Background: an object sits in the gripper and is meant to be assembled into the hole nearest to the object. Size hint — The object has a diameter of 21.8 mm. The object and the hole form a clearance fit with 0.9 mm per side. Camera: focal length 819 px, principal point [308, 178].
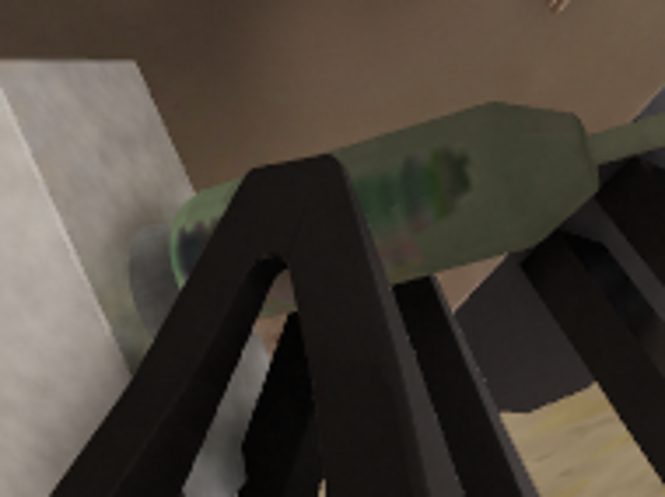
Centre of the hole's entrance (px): [178, 295]
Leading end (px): [207, 261]
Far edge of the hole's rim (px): [211, 279]
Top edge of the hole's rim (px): [148, 225]
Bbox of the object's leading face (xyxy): [166, 198, 244, 327]
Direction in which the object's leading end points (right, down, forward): [-0.87, 0.28, 0.41]
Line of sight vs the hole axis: 59°
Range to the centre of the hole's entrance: 13.0 cm
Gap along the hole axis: 5 mm
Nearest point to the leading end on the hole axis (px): [205, 283]
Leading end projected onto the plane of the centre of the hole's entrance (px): [180, 273]
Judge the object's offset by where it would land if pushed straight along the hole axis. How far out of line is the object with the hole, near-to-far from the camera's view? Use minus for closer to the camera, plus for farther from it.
+3 mm
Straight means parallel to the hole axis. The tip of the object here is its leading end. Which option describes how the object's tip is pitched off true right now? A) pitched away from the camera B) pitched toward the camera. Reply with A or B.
A
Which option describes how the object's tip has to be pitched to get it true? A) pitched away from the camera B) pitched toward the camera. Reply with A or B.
B
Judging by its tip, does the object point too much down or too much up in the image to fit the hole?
up
